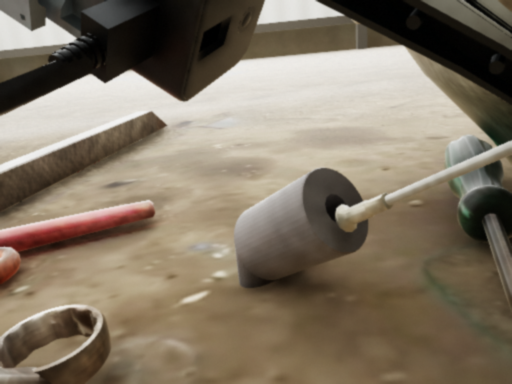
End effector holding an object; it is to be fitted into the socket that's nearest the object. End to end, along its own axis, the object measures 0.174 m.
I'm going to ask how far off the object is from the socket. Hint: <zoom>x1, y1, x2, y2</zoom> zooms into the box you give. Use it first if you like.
<zoom>300, 150, 430, 280</zoom>
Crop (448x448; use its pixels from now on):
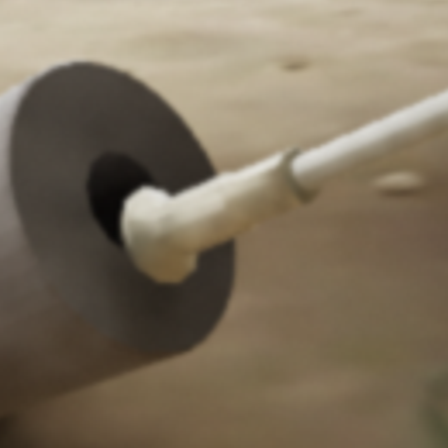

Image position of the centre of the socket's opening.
(127, 202)

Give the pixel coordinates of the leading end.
(144, 241)

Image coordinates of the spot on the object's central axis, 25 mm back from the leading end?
(367, 146)

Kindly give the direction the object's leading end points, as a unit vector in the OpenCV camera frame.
[-0.58, 0.36, 0.73]

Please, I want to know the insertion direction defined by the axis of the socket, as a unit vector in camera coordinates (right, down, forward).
[-0.57, 0.36, 0.74]

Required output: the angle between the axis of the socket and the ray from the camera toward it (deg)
50 degrees

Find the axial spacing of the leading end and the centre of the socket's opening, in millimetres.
2 mm

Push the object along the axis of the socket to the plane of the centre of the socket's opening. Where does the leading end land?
(131, 247)

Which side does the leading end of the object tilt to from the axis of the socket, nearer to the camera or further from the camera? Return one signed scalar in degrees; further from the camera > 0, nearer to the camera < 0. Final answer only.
-1

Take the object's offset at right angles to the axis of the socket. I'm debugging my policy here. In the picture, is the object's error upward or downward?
Downward

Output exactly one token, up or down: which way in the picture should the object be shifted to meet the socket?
up

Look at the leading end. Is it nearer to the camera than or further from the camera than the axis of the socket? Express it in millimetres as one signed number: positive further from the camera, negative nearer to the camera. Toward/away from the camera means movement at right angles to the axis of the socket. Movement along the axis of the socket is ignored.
-2

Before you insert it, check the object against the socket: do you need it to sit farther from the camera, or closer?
Farther
